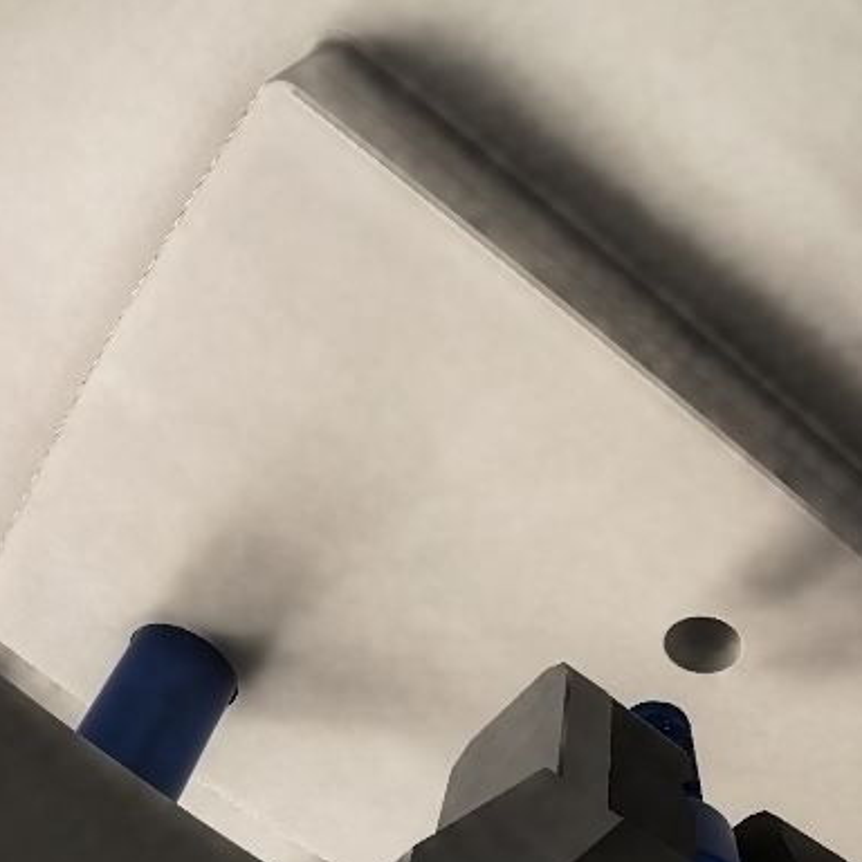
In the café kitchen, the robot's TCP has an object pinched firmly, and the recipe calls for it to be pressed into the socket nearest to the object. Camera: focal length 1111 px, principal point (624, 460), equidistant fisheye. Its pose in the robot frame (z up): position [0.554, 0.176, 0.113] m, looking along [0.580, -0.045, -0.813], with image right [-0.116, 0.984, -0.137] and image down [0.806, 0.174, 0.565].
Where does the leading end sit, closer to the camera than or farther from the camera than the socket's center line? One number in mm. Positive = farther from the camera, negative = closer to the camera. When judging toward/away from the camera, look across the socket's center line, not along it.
+2
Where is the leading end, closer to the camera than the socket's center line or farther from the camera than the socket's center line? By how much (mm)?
Farther, 2 mm
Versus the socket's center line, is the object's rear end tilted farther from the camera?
No
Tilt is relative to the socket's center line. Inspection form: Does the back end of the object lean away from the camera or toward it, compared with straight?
The back end leans 16° toward the camera.
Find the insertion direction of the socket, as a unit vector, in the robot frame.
[0.00, 0.00, -1.00]
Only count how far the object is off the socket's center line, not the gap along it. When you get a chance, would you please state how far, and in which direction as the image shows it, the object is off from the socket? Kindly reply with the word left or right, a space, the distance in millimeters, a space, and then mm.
left 4 mm
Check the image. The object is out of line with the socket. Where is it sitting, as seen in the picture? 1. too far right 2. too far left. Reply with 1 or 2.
2
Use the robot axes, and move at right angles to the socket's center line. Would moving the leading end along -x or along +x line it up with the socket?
-x
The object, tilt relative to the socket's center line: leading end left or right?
Left
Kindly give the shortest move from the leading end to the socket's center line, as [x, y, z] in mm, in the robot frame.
[-2.5, 4.1, 0.0]
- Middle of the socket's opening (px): (703, 646)
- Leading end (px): (653, 728)
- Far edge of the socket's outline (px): (698, 672)
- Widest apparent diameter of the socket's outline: 77 px
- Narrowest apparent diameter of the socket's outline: 55 px
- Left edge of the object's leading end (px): (616, 726)
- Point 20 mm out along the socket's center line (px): (686, 779)
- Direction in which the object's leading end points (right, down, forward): [-0.04, -0.34, 0.94]
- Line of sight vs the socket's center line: 44 deg
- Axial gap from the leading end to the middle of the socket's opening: 12 mm
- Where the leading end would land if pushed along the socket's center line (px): (665, 654)
